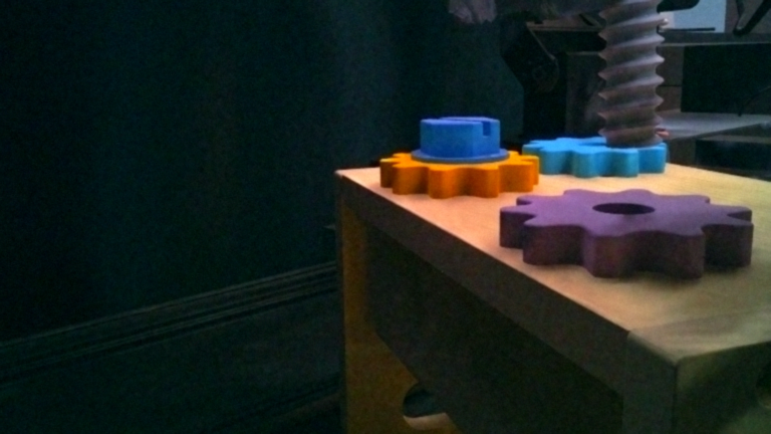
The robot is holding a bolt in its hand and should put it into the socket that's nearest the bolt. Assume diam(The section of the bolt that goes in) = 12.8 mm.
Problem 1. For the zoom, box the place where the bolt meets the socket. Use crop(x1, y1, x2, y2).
crop(370, 0, 770, 400)
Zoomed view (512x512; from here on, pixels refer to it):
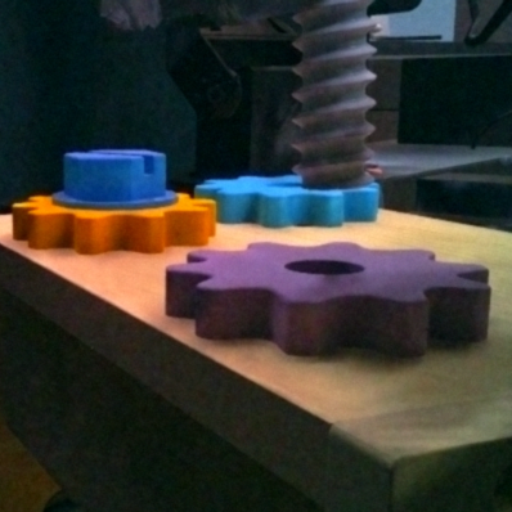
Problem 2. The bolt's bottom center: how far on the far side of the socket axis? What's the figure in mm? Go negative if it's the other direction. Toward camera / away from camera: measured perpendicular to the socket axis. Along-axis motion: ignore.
-9
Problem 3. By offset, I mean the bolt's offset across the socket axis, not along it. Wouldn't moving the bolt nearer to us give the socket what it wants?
No
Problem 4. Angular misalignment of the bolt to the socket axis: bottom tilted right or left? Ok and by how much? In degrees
1.7° right
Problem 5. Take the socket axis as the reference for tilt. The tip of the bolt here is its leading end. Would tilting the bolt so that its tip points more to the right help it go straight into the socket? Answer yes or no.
no
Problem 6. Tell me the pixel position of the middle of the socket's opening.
(324, 266)
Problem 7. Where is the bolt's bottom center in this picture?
(336, 188)
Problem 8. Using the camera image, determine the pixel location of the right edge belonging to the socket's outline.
(364, 268)
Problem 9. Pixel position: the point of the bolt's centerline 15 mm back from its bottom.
(338, 93)
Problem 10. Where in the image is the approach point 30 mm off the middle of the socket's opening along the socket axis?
(331, 91)
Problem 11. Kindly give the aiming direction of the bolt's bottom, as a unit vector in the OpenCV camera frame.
[0.05, 0.98, 0.18]
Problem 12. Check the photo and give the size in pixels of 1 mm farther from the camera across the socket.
1.1
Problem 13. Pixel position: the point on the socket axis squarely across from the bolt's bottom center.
(327, 181)
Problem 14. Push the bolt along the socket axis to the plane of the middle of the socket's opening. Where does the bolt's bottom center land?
(332, 277)
